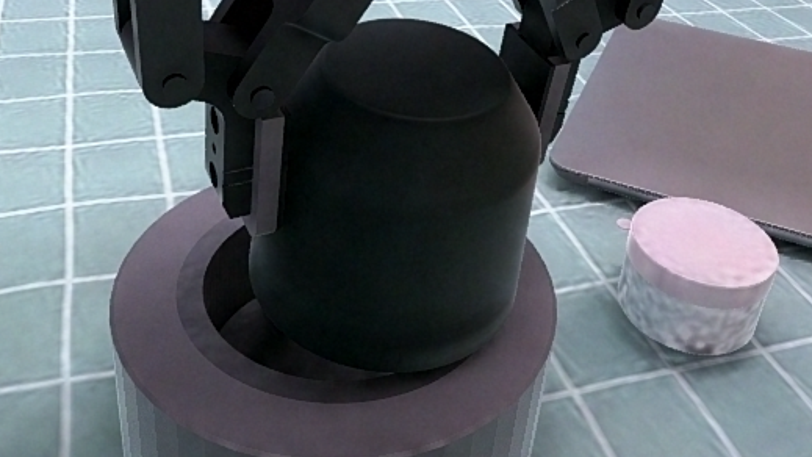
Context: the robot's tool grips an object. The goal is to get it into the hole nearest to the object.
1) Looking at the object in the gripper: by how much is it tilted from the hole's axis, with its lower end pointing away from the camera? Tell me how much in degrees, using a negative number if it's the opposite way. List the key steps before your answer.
If it were straight, the object would be seen about 51° from end-on
It's seen about 45° from end-on
Its top leans 51 - 45 = 6° toward the camera, so its lower end points away from the camera
=> 6
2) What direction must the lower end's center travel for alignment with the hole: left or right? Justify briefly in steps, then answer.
Lower end at (385, 261), hole at (340, 278)
Gap along the axis ≈ 7.1 mm
Pushed straight in, it lands at (383, 281)
Its miss has a component of 43.1 px right
Scale that way ≈ 3.48 px/mm
Offset = 43.1 / 3.48 = 12.4 mm
=> Left
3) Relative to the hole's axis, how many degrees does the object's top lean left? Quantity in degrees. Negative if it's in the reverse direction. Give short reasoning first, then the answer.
Lower end at (385, 261)
50 mm back along its center line: (407, 120)
If it were straight, that would be at (397, 109)
The difference has a component of 10.4 px right
At about 3.9 px/mm, that's 10.4 / 3.9 = 2.7 mm
Its top leans asin(2.7 / 50) = 3° that way, so its lower end points left
=> -3
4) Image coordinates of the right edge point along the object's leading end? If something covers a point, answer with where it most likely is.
(515, 273)
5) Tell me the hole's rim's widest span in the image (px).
270 px
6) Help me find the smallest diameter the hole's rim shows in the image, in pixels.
181 px
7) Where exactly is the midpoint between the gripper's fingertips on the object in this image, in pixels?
(392, 179)
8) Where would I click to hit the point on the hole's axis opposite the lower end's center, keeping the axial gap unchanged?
(341, 258)
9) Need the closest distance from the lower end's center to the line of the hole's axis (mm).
12.4 mm
